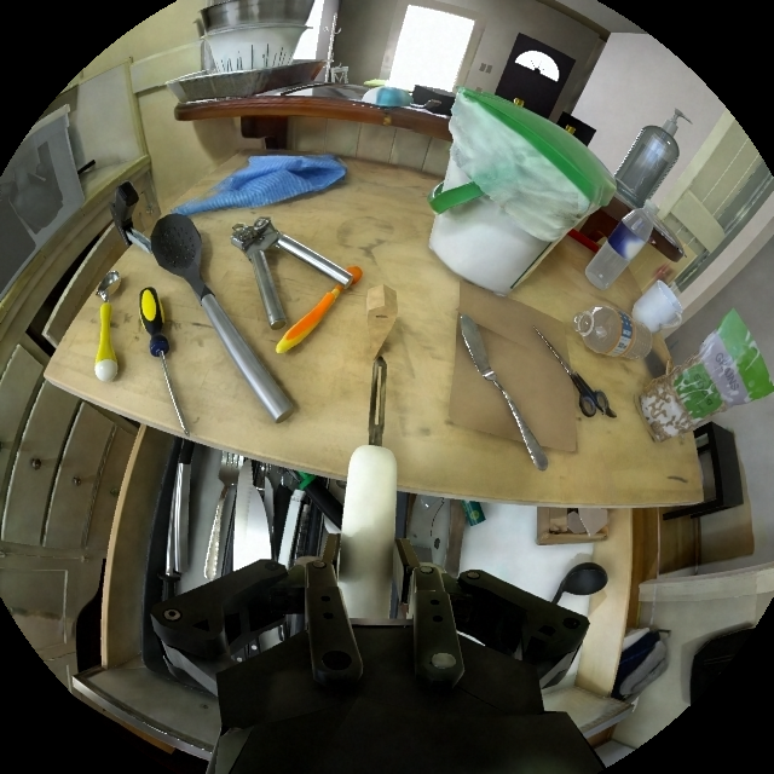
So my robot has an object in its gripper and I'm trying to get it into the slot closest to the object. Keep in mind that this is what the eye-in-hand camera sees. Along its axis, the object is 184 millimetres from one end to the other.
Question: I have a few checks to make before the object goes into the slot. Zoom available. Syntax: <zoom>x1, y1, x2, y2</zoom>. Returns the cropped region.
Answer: <zoom>300, 280, 430, 410</zoom>
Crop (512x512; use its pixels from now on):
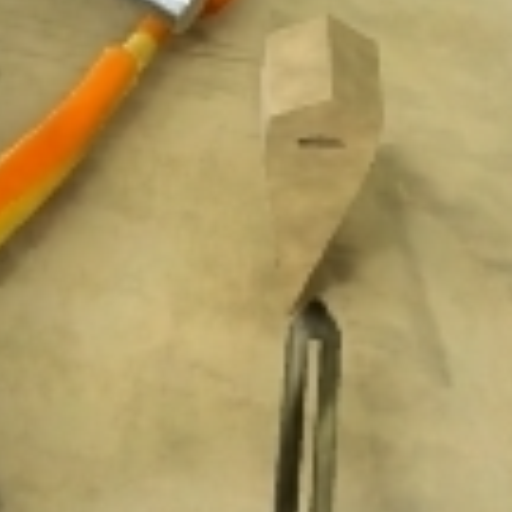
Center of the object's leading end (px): (317, 298)
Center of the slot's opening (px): (322, 141)
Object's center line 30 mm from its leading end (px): (305, 440)
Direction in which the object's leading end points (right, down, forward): [0.06, -0.85, 0.52]
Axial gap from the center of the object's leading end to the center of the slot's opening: 0.041 m
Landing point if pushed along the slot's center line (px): (311, 126)
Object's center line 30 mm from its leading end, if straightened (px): (323, 447)
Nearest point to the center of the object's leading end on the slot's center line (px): (330, 312)

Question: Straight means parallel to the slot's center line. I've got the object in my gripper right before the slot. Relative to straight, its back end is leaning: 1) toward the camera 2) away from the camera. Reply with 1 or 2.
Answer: 1

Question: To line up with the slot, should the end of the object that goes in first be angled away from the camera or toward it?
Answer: toward

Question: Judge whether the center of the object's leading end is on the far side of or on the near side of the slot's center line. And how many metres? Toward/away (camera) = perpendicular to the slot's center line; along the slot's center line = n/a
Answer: Near side, 0.005 m

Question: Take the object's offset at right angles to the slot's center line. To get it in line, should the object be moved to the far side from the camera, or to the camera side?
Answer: To the far side from the camera, 5 mm.

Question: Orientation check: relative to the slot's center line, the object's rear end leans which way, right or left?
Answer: Left

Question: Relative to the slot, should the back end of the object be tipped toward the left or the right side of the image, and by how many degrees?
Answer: Toward the right side, 6 degrees
